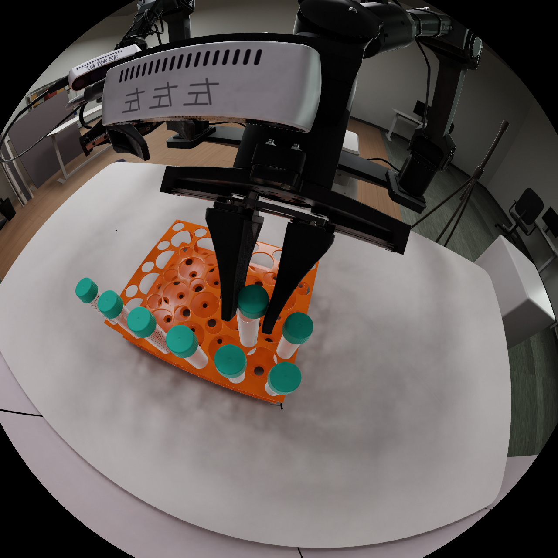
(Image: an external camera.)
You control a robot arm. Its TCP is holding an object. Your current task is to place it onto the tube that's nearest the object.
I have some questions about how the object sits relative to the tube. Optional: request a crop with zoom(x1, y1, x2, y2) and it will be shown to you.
zoom(200, 250, 300, 350)
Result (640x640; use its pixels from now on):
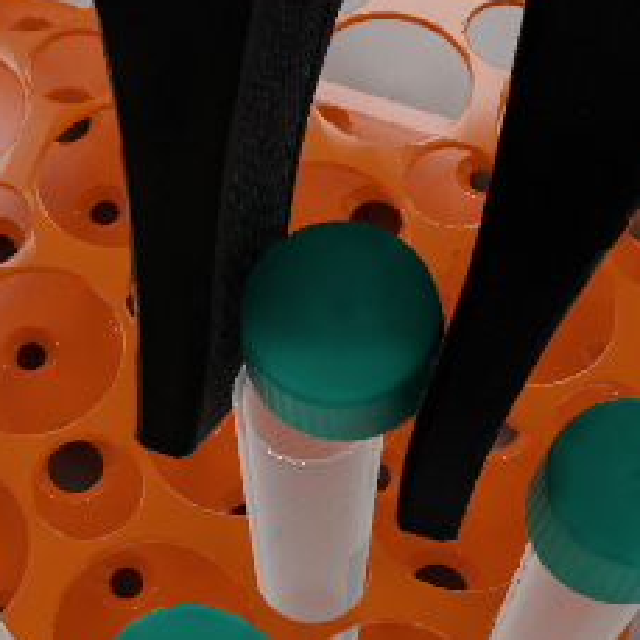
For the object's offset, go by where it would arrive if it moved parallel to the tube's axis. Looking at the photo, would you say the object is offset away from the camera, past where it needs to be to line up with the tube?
Yes
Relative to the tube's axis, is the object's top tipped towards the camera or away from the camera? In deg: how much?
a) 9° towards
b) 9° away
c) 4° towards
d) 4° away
a
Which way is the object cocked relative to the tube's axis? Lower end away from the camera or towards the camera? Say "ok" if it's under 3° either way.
away
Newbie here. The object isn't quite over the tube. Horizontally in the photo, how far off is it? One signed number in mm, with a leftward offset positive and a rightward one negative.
-3.5 mm
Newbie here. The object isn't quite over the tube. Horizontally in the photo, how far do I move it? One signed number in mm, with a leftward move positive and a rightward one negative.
+3.5 mm
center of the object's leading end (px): [344, 345]
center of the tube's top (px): [309, 398]
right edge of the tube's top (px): [387, 400]
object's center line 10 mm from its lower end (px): [340, 314]
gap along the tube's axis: 4.0 mm
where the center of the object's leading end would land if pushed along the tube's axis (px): [343, 361]
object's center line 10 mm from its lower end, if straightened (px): [347, 299]
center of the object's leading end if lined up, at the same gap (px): [309, 381]
